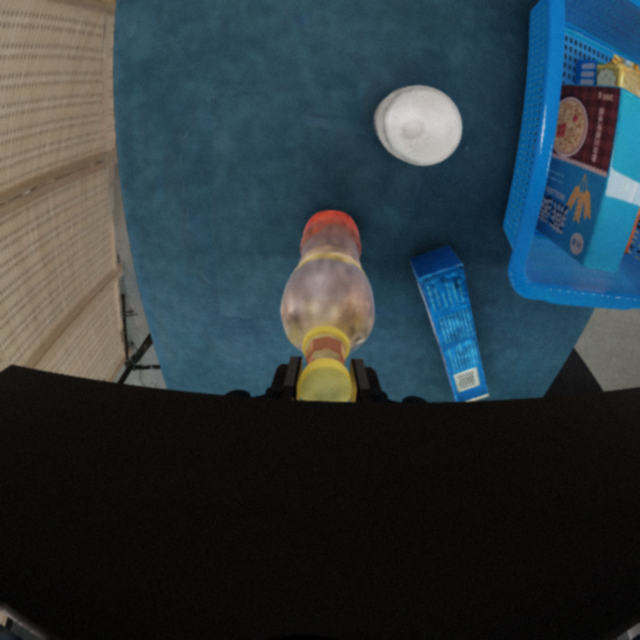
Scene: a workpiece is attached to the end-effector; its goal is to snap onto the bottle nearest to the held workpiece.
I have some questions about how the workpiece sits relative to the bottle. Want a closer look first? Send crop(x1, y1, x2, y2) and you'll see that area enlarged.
crop(290, 320, 390, 420)
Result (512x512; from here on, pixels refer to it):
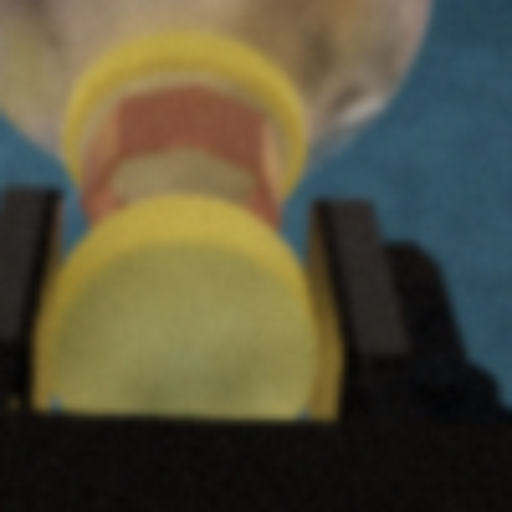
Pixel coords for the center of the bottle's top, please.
(180, 214)
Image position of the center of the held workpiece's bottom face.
(181, 309)
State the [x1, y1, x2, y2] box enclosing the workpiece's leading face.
[53, 191, 308, 419]
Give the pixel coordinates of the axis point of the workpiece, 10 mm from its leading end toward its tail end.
(183, 348)
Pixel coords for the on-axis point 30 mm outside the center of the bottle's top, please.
(171, 406)
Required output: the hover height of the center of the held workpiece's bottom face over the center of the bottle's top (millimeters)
10.8 mm
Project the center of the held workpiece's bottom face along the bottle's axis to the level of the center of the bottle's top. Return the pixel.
(184, 244)
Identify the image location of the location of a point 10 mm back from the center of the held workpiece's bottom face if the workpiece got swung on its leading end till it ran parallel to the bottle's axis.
(178, 373)
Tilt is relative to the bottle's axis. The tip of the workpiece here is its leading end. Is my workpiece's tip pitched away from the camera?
Yes.
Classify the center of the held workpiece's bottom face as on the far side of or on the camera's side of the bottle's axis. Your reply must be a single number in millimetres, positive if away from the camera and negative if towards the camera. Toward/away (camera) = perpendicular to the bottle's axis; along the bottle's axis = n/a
+4.9
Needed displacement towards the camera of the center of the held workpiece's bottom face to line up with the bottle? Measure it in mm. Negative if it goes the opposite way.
+4.9
